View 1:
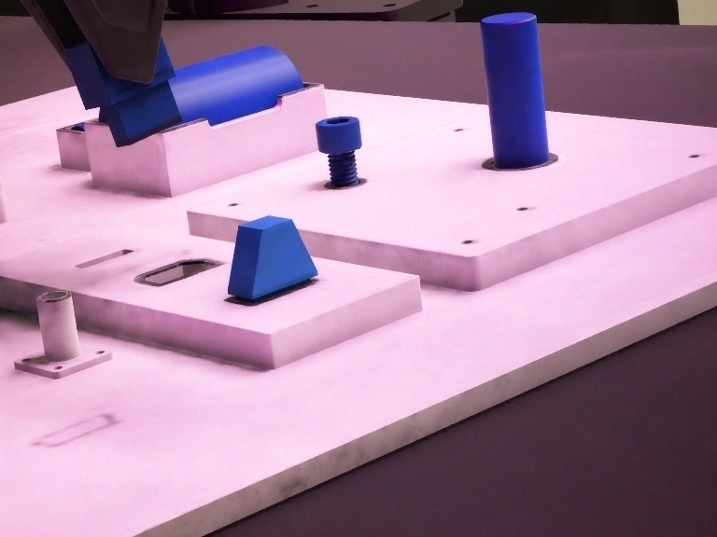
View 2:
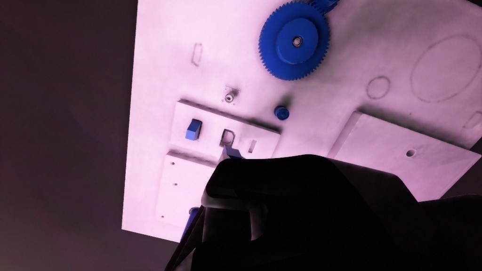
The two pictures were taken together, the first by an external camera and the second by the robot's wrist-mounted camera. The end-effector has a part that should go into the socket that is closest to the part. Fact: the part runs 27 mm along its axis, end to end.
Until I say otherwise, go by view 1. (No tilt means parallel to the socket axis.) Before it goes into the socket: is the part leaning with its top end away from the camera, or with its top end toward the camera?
away
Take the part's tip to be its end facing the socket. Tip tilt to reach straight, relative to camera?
5° away from the camera.
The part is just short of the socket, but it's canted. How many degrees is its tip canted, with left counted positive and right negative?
-12°
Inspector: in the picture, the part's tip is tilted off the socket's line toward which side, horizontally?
Right
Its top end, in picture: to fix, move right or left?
right
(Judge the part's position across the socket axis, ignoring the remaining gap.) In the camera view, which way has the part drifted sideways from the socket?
To the left
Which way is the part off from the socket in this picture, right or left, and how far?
Left, 2.5 mm
